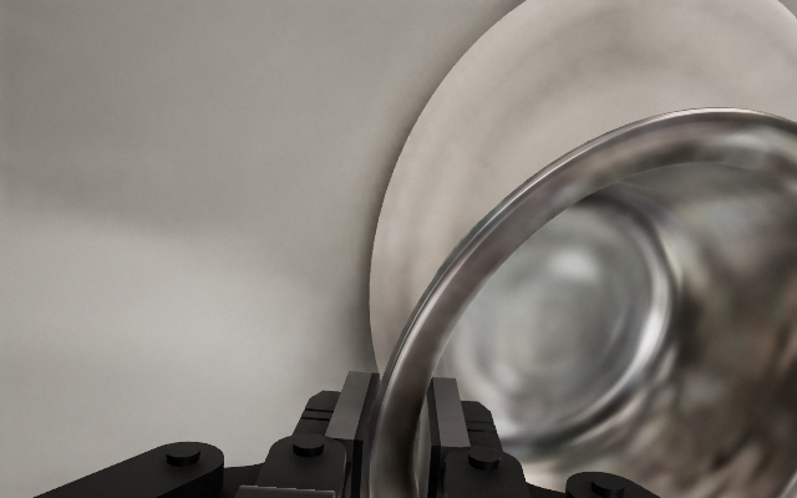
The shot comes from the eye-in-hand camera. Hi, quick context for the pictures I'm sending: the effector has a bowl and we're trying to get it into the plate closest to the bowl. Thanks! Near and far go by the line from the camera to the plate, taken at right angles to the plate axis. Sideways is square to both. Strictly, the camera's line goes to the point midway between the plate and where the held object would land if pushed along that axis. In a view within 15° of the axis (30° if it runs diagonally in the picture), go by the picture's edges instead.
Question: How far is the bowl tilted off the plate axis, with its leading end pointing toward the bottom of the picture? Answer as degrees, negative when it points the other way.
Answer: -6
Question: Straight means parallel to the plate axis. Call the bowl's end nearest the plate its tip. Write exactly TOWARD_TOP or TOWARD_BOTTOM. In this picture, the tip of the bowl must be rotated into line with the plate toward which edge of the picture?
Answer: TOWARD_BOTTOM
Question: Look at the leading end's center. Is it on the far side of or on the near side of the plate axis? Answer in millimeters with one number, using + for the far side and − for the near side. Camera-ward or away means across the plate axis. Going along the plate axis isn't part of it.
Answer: -33
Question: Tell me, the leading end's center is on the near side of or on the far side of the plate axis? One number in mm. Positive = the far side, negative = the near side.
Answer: -33
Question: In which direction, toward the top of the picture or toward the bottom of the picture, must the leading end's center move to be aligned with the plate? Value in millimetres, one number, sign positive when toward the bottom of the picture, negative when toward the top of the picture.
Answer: -28
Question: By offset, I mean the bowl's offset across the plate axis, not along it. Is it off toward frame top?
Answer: No
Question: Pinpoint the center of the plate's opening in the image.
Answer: [649, 265]
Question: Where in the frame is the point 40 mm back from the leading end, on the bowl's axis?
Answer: [640, 400]
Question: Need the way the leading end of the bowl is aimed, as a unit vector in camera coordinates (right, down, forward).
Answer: [-0.33, -0.34, 0.88]
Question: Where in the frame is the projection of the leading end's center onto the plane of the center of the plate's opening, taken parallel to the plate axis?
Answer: [529, 313]
